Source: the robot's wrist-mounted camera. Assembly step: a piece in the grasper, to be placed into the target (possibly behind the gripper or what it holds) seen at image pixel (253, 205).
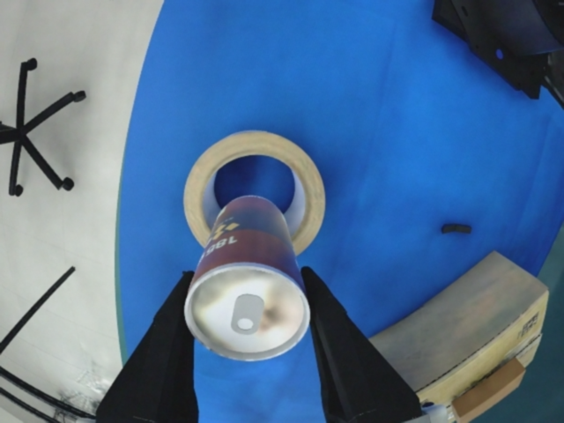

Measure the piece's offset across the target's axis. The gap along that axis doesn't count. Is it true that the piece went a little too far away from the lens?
Yes
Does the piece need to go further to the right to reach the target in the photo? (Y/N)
Y
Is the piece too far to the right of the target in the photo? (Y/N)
N
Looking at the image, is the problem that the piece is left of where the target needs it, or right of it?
It's left of it.
